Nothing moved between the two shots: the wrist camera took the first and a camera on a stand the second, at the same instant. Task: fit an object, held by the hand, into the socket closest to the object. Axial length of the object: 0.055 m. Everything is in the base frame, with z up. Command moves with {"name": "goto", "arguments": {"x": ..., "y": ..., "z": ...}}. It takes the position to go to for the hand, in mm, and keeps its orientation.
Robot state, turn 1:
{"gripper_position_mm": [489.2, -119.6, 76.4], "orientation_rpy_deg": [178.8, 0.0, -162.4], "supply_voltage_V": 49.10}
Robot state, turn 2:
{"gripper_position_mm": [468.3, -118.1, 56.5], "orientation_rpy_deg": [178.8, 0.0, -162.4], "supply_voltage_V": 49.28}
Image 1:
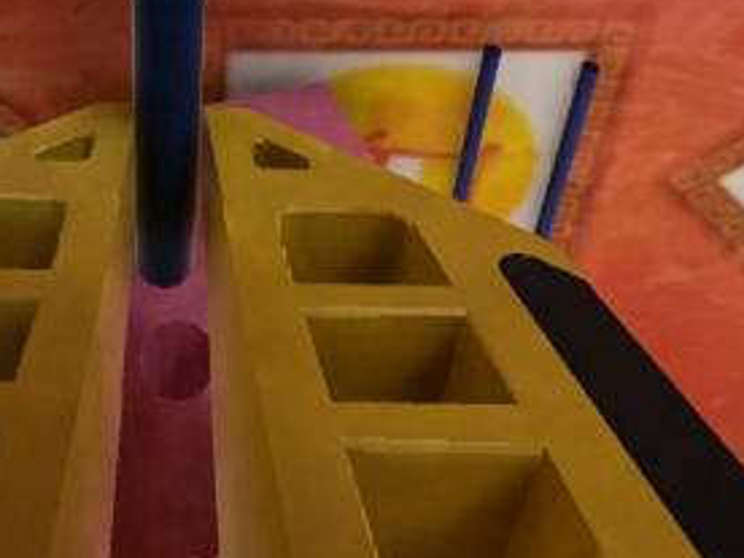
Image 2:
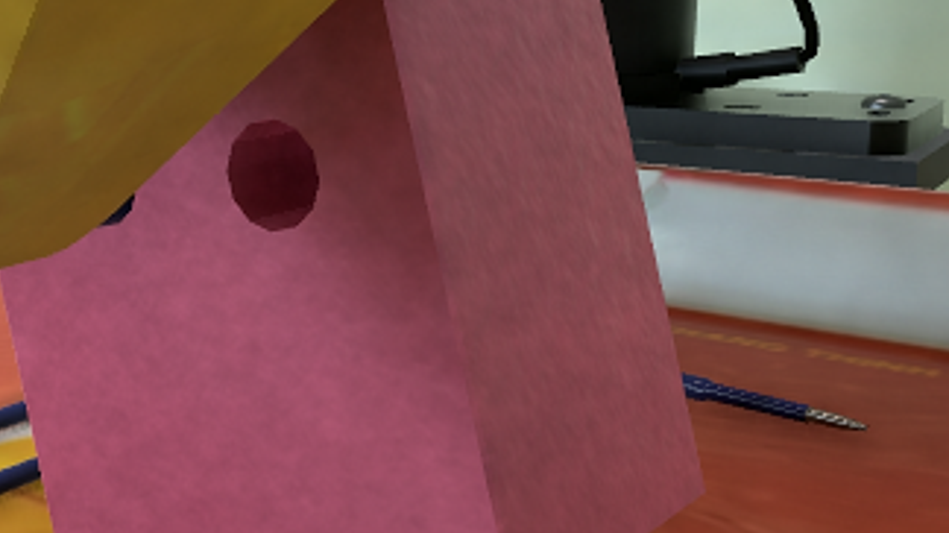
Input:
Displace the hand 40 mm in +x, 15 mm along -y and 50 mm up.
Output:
{"name": "goto", "arguments": {"x": 508.3, "y": -133.1, "z": 106.5}}
